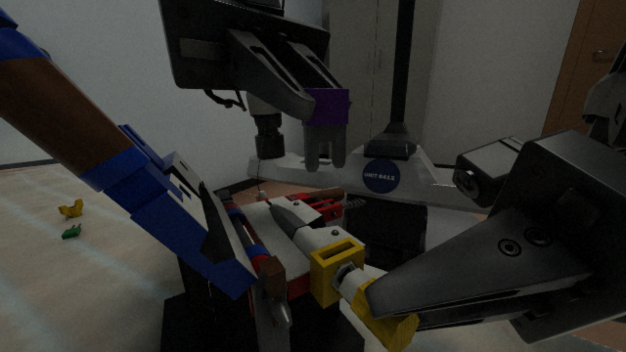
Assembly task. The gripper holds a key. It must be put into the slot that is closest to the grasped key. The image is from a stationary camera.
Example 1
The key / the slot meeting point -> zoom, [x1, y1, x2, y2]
[180, 30, 460, 310]
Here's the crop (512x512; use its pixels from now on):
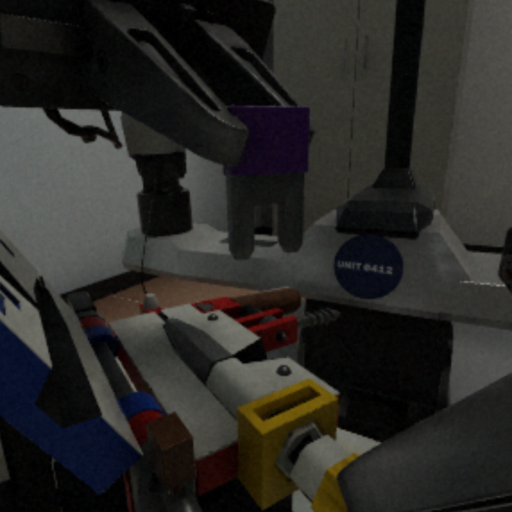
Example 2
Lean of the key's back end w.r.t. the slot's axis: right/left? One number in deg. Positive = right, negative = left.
0
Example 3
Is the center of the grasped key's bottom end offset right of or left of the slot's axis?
left
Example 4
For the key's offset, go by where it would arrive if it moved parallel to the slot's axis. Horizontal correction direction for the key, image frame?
right
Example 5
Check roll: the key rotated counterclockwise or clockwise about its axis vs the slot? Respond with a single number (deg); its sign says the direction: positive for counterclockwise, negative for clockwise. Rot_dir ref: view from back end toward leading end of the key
-8
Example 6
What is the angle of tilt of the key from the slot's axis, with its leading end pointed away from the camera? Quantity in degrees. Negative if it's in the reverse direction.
1
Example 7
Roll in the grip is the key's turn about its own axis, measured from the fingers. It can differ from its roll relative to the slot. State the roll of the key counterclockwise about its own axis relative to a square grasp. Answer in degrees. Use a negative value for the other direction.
-15
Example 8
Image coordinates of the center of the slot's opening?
(287, 402)
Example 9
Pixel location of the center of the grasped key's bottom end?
(267, 255)
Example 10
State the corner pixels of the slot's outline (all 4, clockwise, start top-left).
(252, 410), (309, 385), (321, 394), (263, 421)
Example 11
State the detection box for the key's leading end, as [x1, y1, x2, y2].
[231, 250, 300, 261]
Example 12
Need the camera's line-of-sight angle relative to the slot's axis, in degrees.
54°
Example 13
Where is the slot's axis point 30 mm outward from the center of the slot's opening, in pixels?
(289, 320)
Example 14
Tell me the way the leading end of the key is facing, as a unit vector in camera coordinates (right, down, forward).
[0.03, 0.96, 0.29]
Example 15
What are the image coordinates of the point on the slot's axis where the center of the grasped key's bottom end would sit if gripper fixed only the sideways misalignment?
(290, 258)
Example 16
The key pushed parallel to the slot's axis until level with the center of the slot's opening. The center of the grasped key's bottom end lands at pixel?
(267, 395)
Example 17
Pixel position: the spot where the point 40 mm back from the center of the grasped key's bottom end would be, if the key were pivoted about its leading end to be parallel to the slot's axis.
(266, 117)
